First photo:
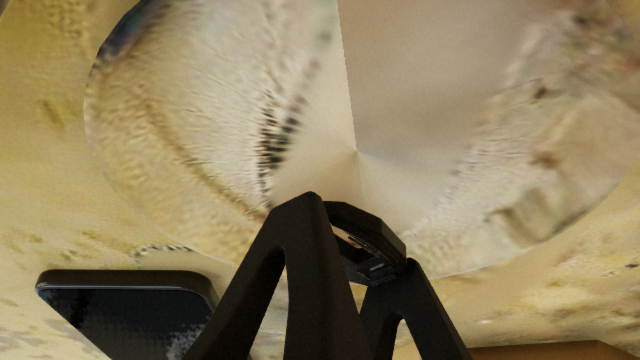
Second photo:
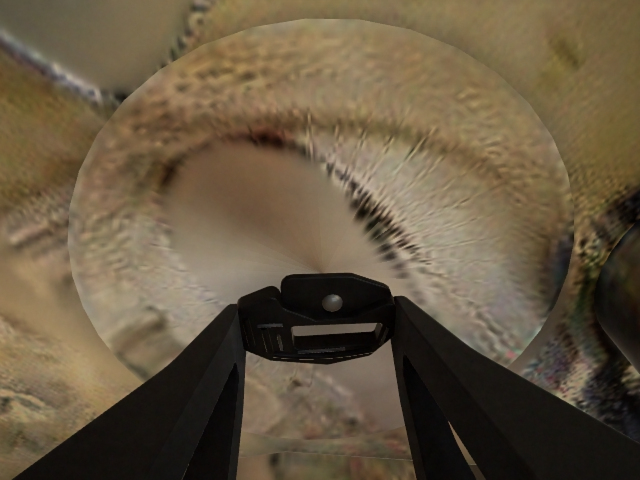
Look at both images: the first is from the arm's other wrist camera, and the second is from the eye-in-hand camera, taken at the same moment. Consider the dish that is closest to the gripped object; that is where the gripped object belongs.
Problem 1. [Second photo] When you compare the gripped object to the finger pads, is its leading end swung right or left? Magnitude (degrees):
0°
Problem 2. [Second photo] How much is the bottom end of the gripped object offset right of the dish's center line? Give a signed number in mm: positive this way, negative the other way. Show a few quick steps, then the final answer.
Leading end at x=317, y=314, dish at x=321, y=289
Gap along the axis ≈ 18.2 mm
Pushed straight in, it lands at x=314, y=272
Its miss has a component of 5.2 px left
Scale that way ≈ 3.4 px/mm
Offset = 5.2 / 3.4 = 1.5 mm
Answer: -1.5
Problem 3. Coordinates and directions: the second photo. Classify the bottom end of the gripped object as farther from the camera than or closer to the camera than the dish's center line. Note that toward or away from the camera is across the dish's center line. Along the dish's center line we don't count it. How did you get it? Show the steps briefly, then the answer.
The second photo: leading end at x=317, y=314, dish at x=321, y=289
The first photo: leading end at x=344, y=237, dish at x=360, y=170
Let g be the gap along the axis, d the offset away from the second photo's camera, and s the offset to the right in the second photo
s ≈ -1.5 mm
In the second photo it looks 6.2 mm out along the axis: 0.62 g + 0.78 d + 0.01 s = 6.2
In the first photo it looks 17.8 mm out along the axis: 0.8 g - 0.39 d - 0.46 s = 17.8
Solving: g = 18.2 mm, d = -6.5 mm
Answer: closer
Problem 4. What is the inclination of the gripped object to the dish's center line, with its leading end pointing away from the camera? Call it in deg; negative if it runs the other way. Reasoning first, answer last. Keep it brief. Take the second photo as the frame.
Leading end at x=317, y=314
10 mm back along its center line: x=319, y=342
If it were straight, that would be at x=319, y=342
The difference has a component of 0.1 px farther from the camera
At about 3.05 px/mm, that's 0.1 / 3.05 = 0.0 mm
Its tail end leans asin(0.0 / 10) = 0° that way
Answer: 0
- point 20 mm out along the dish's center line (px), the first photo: x=359, y=233
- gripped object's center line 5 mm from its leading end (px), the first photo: x=343, y=253
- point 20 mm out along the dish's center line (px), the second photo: x=325, y=337
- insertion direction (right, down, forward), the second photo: [-0.05, -0.53, 0.85]
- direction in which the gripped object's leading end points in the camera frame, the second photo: [-0.05, -0.54, 0.84]
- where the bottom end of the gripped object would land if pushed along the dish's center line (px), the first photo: x=346, y=182
